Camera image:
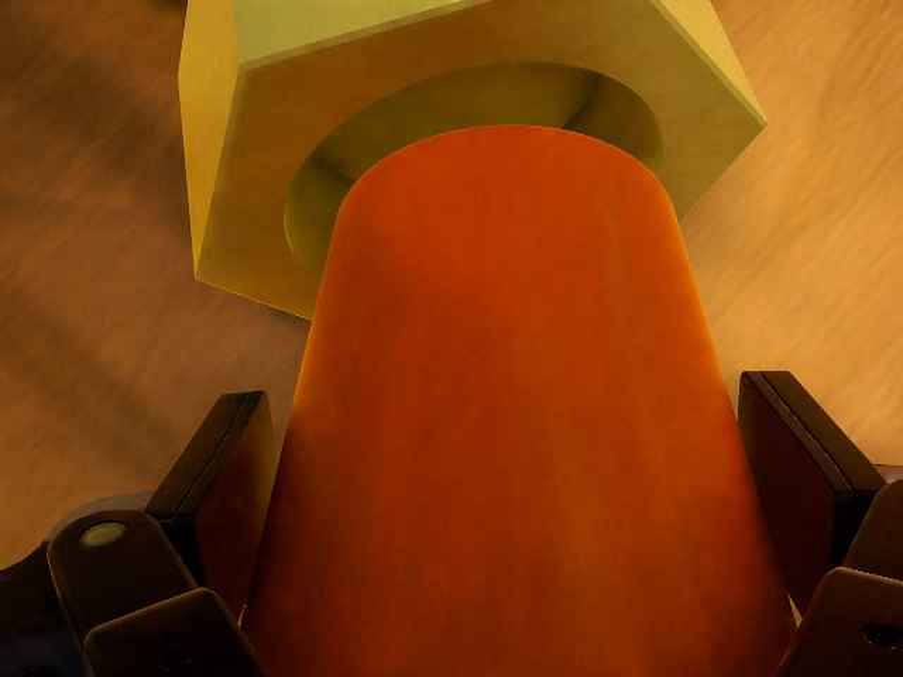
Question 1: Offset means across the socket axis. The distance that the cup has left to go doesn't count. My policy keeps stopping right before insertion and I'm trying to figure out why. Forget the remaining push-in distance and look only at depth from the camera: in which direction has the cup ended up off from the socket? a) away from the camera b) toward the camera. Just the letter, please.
b
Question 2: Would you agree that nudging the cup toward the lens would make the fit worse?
Yes
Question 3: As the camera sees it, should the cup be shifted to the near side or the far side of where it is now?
the far side
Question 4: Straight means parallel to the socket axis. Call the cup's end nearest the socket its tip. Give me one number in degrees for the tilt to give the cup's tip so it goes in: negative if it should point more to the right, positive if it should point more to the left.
+12°
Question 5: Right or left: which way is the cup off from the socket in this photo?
It's off to the right.
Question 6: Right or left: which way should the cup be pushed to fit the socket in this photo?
It should be pushed to the left.
